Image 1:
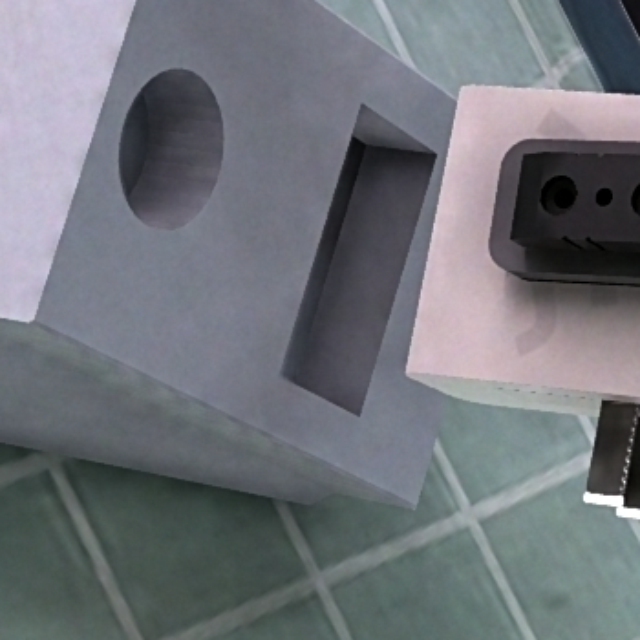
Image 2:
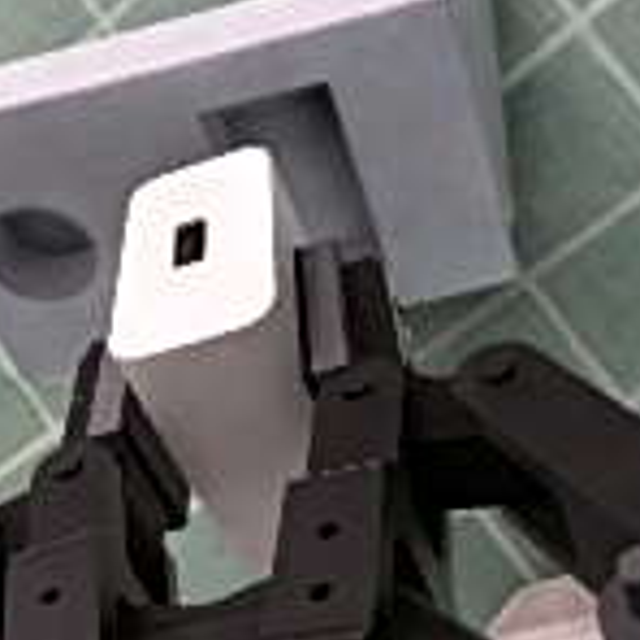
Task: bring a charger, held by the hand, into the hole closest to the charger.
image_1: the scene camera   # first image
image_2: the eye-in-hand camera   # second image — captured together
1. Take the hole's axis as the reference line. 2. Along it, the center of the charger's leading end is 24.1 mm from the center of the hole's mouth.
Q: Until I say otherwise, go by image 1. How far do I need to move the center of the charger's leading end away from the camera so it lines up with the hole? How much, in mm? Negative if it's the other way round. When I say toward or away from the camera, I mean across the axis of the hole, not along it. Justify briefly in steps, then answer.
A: Image 1: leading end at (456, 244), hole at (360, 261)
Image 2: leading end at (250, 271), hole at (298, 198)
Let g be the gap along the axis, d the offset away from image 1's camera, and s the offset downward in image 1
s ≈ -5.4 mm
In image 1 it looks 15.5 mm out along the axis: 0.81 g + 0.58 d = 15.5
In image 2 it looks -8.8 mm across the axis (right is positive): 0.87 d + 0.49 s = -8.8
Solving: g = 24.2 mm, d = -7.1 mm
Answer: 7.1

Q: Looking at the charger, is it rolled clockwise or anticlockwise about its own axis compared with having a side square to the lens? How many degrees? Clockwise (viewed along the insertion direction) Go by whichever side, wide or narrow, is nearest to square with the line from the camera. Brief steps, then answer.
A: Across its leading end, its midline runs from (429, 386) to (483, 105)
Square to the camera, that would run from (443, 389) to (469, 99)
So it's rolled about 12° clockwise
Answer: 12° clockwise

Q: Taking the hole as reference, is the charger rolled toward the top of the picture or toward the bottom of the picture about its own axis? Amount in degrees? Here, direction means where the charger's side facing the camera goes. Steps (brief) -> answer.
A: Across its leading end, its midline runs from (429, 386) to (483, 105)
Matched to the hole, that would run from (425, 384) to (487, 108)
So it's rolled about 4° toward the bottom of the picture
Answer: 4° down

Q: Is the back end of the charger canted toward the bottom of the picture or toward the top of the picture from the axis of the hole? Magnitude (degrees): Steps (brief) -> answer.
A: Leading end at (456, 244)
10 mm back along its center line: (508, 249)
If it were straight, that would be at (505, 252)
The difference has a component of 3.2 px toward the top of the picture
At about 5.99 px/mm, that's 3.2 / 5.99 = 0.5 mm
Its back end leans asin(0.5 / 10) = 3° that way, so its leading end points toward the bottom of the picture
Answer: 3° up

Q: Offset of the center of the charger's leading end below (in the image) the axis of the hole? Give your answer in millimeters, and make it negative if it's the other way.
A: -5.4

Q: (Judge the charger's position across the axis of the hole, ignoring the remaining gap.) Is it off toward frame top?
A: Yes

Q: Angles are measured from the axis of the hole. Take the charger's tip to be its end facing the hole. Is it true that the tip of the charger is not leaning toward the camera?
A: No
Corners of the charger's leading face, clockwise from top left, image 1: (453, 86), (511, 123), (459, 399), (398, 372)
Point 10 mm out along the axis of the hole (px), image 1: (407, 268)
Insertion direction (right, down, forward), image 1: [-0.84, -0.13, 0.52]
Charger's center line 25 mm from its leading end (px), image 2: (251, 356)
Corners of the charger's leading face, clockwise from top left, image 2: (142, 183), (258, 143), (349, 349), (242, 381)
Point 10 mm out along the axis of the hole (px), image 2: (298, 228)
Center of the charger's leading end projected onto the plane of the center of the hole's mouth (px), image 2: (254, 193)
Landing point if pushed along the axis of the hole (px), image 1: (341, 227)
